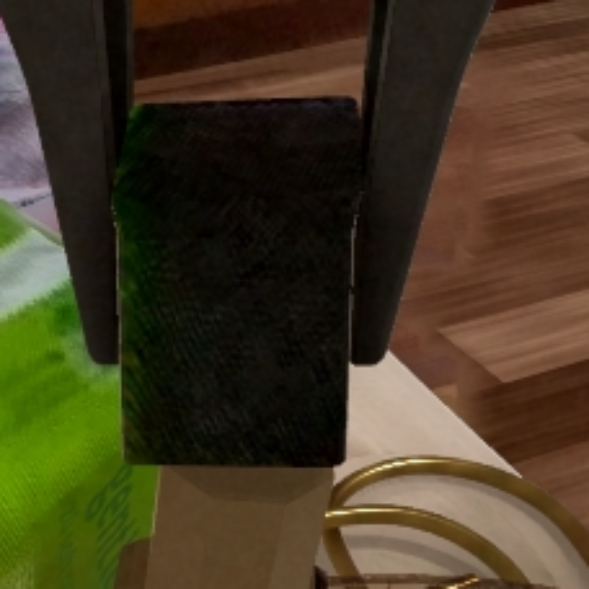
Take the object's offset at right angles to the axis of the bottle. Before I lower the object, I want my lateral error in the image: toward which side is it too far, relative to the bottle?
The left.
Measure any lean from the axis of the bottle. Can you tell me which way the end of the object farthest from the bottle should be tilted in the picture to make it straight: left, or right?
Right
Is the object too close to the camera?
No.
